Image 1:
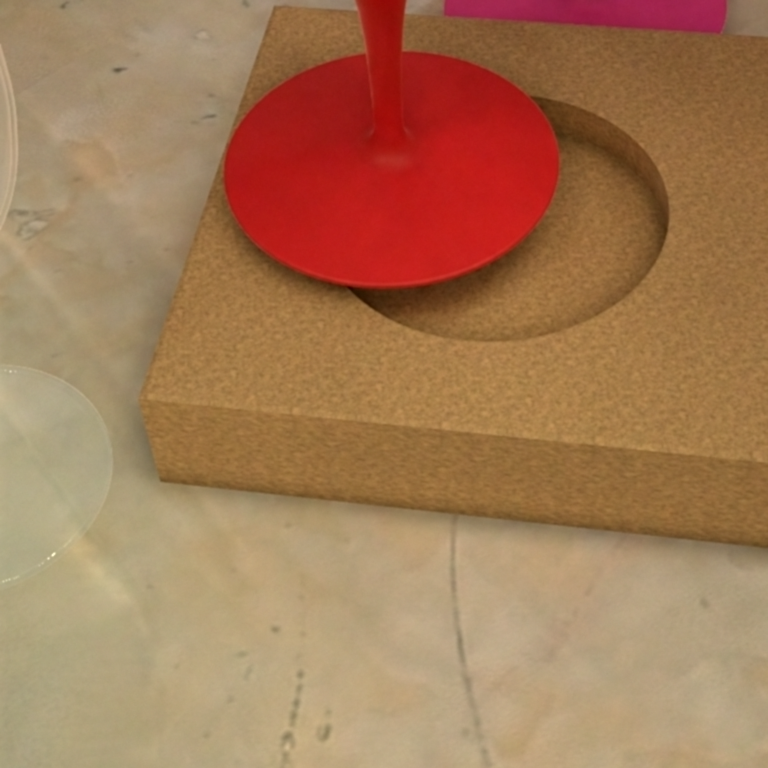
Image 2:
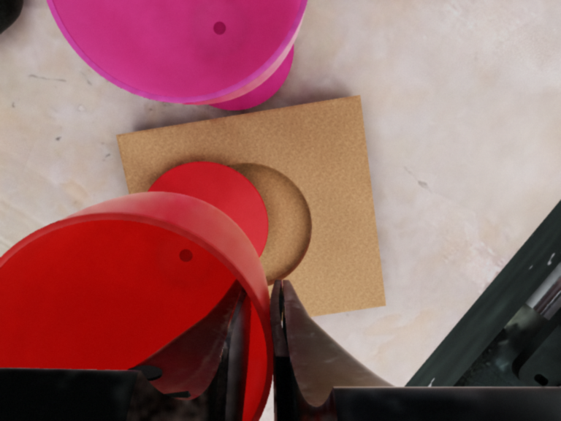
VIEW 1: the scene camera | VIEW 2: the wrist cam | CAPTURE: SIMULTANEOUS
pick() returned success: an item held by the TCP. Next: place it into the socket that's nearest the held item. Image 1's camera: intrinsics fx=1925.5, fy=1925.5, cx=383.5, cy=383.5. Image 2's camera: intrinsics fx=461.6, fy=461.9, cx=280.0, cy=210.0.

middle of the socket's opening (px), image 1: (493, 210)
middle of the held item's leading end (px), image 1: (391, 166)
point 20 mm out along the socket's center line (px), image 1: (491, 148)
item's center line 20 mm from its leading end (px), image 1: (387, 103)
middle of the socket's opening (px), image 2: (247, 227)
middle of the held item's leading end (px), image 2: (204, 225)
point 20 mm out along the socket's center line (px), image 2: (244, 235)
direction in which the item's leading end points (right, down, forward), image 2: [-0.02, -0.19, 0.98]
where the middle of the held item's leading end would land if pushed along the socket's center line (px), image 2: (205, 223)
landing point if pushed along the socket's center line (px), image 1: (392, 182)
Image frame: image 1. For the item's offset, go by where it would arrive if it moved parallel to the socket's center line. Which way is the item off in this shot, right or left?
It's off to the left.
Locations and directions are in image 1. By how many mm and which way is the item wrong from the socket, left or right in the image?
23.4 mm left
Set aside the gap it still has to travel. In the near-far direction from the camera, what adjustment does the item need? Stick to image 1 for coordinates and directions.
Move it nearer the camera.
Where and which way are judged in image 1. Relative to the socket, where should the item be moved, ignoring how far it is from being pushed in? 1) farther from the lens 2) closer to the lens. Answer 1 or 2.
2
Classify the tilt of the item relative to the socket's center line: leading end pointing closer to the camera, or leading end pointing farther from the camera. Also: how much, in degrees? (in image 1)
1° farther
